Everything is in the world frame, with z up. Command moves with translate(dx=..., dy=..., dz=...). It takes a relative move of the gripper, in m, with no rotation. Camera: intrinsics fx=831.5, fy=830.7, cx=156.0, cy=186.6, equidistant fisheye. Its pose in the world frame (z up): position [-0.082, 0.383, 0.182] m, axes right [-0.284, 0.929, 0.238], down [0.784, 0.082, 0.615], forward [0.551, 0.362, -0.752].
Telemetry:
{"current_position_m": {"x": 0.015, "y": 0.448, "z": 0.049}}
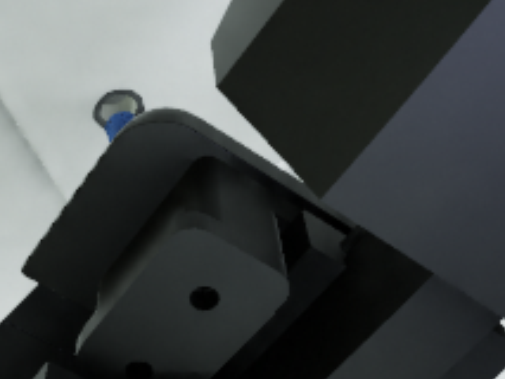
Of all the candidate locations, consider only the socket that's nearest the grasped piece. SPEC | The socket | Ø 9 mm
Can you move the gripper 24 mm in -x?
translate(dx=-0.024, dy=0.000, dz=0.000)
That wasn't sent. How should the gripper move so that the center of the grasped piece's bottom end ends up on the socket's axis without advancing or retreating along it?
translate(dx=0.004, dy=0.004, dz=0.000)
